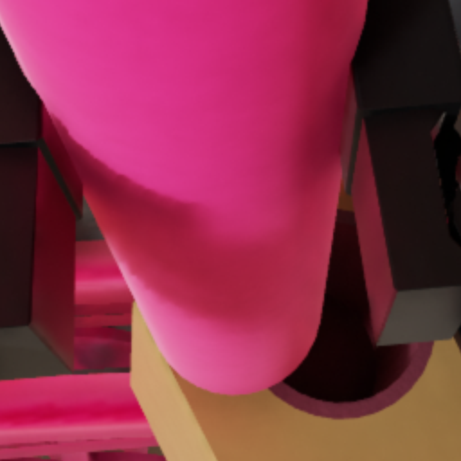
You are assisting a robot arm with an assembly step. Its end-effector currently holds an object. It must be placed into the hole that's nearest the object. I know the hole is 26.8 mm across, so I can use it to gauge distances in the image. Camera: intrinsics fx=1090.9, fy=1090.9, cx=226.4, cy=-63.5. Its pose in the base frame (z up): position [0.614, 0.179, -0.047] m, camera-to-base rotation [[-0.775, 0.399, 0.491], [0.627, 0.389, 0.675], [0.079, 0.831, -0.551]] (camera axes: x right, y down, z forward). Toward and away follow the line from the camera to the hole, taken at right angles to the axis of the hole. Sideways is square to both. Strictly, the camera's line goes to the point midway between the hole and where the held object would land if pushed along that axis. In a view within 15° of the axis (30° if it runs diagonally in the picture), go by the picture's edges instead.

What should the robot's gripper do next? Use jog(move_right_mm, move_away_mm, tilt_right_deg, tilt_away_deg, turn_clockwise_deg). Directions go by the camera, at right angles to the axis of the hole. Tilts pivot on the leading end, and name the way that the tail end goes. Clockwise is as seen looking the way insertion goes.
jog(13.7, 6.7, 5, 6, 0)

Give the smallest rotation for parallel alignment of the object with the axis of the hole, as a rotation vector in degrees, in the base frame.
[2, -2, -7]

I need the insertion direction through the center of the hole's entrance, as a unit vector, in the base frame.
[0.69, 0.72, 0.00]

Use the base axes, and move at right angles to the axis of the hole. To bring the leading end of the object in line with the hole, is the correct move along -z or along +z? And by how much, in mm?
+z, 1.1 mm

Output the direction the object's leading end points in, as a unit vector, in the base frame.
[0.59, 0.80, -0.04]
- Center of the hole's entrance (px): x=334, y=308
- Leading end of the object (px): x=234, y=302
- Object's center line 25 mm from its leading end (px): x=228, y=258
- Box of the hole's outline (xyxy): [246, 221, 421, 402]
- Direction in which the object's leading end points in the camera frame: [0.04, 0.52, 0.86]
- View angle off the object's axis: 13 degrees
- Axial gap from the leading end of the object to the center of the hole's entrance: 1.8 mm
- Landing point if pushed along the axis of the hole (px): x=233, y=306
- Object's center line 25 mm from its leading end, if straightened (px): x=251, y=249
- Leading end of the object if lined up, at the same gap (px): x=336, y=304
